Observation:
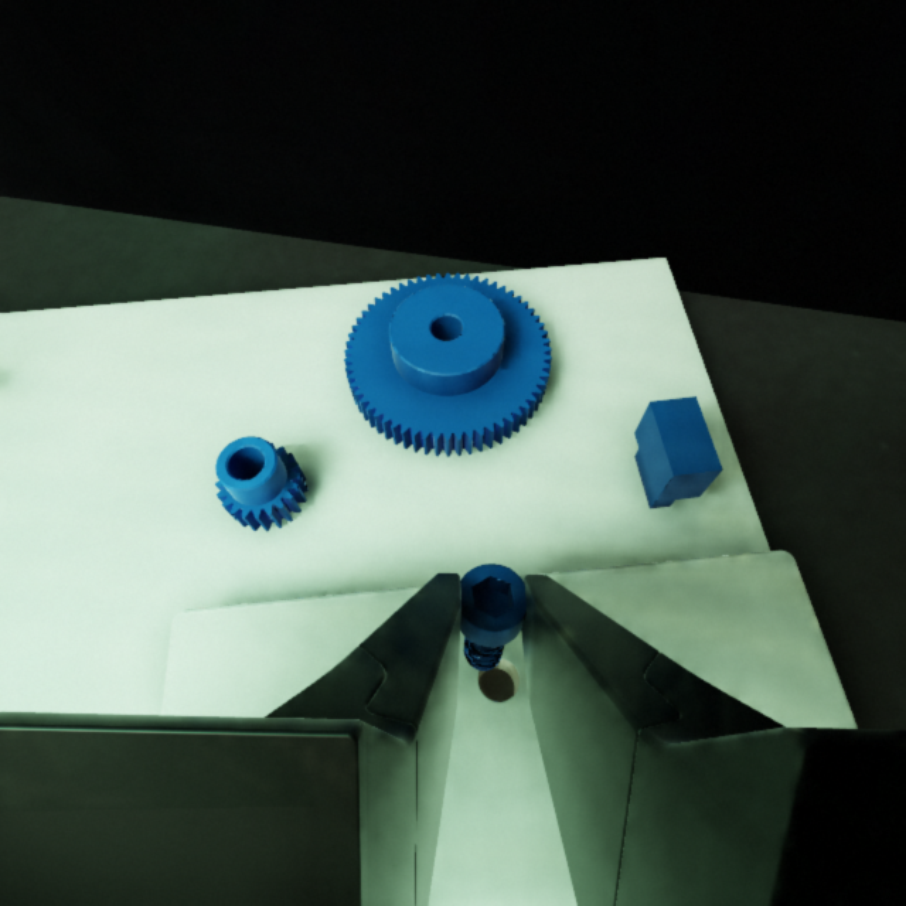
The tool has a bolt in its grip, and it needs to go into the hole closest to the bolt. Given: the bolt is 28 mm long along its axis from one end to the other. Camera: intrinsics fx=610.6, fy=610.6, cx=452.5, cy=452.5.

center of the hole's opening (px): (498, 679)
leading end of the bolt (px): (482, 651)
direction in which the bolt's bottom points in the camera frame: [-0.02, 0.60, 0.80]
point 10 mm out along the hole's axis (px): (501, 673)
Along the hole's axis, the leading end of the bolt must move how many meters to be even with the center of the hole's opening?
Unclear when looking along the axis: roughly 0.0090 to 0.0240 m. A look from the side would settle it.
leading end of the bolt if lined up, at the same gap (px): (501, 671)
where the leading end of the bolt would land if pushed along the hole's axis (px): (481, 660)
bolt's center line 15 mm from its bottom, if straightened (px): (485, 636)
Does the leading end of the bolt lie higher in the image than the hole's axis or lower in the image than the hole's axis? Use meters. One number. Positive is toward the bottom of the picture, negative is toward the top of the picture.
-0.0041
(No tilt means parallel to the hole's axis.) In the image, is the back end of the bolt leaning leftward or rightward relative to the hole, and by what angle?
Rightward, 2°
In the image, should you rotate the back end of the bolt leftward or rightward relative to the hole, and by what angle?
Leftward, 2°
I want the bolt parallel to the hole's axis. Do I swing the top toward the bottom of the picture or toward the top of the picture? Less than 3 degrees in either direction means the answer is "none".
down
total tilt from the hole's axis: 9 degrees
